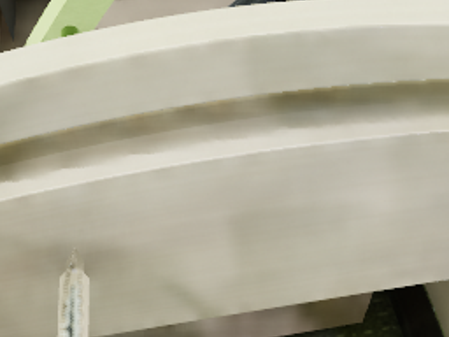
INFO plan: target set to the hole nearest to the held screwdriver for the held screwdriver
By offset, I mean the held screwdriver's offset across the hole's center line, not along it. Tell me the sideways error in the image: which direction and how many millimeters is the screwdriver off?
Right, 5.1 mm

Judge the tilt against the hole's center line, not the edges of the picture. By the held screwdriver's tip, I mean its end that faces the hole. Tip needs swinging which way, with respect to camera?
Away from the camera.

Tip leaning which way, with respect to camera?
Toward the camera.
